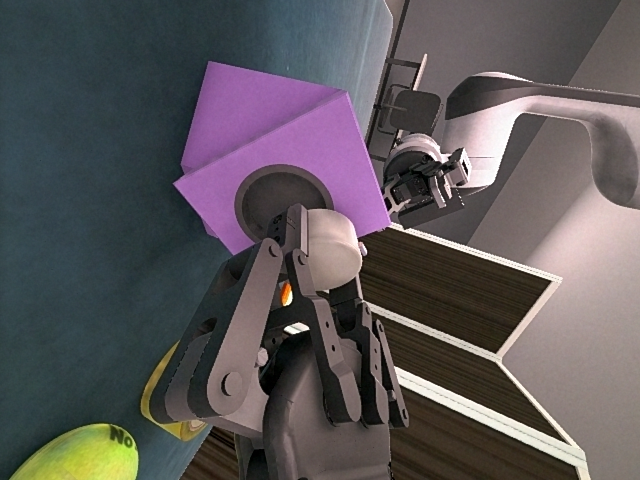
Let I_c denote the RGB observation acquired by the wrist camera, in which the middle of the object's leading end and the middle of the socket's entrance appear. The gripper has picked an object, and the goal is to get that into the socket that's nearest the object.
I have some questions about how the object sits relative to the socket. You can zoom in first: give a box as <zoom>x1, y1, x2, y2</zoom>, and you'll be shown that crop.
<zoom>180, 130, 450, 400</zoom>
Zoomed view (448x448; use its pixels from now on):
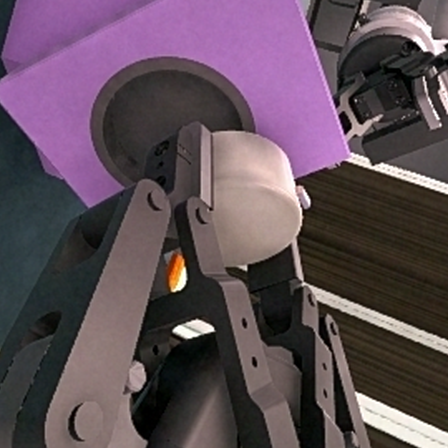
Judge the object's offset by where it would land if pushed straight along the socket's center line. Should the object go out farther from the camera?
No
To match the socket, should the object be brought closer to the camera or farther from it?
Closer
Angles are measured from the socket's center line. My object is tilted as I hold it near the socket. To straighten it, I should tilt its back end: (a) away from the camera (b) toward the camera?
b
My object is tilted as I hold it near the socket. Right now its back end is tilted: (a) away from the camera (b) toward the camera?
a
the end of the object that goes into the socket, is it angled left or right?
left
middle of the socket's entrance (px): (173, 139)
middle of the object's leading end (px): (227, 179)
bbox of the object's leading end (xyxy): [162, 130, 290, 219]
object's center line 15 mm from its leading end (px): (229, 207)
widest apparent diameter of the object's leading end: 128 px
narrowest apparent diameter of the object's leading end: 88 px
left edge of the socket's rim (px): (102, 131)
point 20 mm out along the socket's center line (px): (168, 163)
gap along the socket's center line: 8 mm
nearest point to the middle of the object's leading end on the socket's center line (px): (171, 148)
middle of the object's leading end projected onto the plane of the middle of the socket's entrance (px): (227, 169)
